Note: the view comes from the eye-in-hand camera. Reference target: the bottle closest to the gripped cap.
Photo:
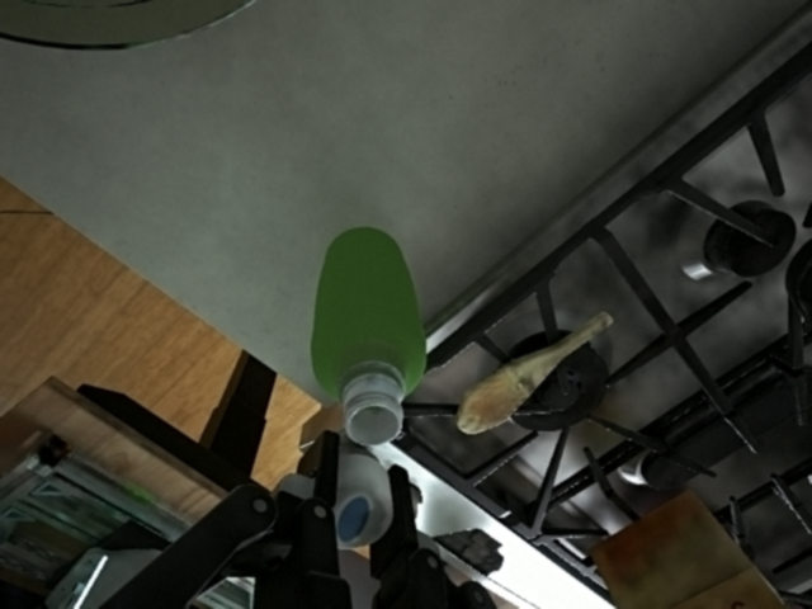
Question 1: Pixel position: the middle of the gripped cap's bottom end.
[351, 485]

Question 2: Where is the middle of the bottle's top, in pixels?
[373, 425]

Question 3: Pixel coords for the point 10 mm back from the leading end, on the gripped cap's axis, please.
[352, 504]

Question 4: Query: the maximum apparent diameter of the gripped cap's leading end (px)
77

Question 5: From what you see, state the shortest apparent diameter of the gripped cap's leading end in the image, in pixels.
61

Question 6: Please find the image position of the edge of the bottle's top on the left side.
[344, 426]

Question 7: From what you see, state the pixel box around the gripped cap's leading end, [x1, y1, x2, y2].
[313, 453, 389, 515]

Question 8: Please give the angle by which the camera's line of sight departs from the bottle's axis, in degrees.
43

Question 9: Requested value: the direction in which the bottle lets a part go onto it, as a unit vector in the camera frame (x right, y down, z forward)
[-0.10, -0.45, 0.89]

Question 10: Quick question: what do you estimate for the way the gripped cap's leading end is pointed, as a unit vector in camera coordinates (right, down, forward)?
[-0.15, -0.32, 0.94]

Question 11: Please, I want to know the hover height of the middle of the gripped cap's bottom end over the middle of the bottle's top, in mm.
26

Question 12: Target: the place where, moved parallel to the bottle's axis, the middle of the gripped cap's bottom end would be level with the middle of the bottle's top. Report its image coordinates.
[352, 437]

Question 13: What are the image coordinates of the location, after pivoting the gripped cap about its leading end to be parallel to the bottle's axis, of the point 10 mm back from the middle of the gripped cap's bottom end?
[351, 507]

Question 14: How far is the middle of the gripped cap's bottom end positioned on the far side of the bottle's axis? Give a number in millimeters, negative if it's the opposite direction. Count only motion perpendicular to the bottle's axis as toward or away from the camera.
6

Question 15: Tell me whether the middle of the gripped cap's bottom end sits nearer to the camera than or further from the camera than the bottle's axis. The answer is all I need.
Further

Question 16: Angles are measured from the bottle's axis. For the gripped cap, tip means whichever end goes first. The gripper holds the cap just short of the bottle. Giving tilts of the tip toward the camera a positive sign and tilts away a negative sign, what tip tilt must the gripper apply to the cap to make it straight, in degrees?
+8°

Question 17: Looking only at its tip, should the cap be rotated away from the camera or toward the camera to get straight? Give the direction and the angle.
Toward the camera, 8°
